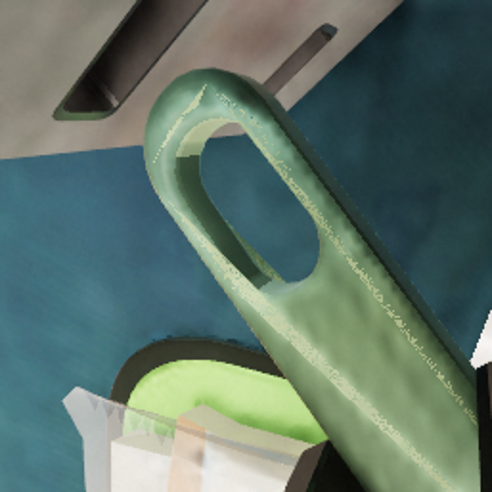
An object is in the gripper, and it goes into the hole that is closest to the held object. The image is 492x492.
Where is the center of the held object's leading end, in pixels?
x=177, y=88
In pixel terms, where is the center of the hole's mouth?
x=138, y=47
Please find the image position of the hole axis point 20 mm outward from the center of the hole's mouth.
x=249, y=192
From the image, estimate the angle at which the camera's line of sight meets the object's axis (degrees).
68
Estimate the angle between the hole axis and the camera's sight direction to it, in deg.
65
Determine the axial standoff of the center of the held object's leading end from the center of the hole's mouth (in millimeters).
6.0
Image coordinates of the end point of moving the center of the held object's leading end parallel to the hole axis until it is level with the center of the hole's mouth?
x=142, y=42
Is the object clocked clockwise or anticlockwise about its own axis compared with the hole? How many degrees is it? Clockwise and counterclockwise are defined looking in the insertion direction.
0°
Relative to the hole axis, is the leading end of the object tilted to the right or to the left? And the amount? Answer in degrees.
4° right
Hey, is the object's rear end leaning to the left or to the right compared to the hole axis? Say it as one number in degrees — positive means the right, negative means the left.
-4
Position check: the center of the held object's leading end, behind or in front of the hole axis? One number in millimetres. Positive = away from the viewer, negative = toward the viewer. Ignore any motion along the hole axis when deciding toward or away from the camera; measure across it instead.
-0.4
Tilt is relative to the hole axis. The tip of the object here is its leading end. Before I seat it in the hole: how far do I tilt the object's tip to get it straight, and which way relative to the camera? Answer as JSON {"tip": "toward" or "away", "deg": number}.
{"tip": "toward", "deg": 2}
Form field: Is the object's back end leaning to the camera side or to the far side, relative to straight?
The back end leans 2° to the camera side.
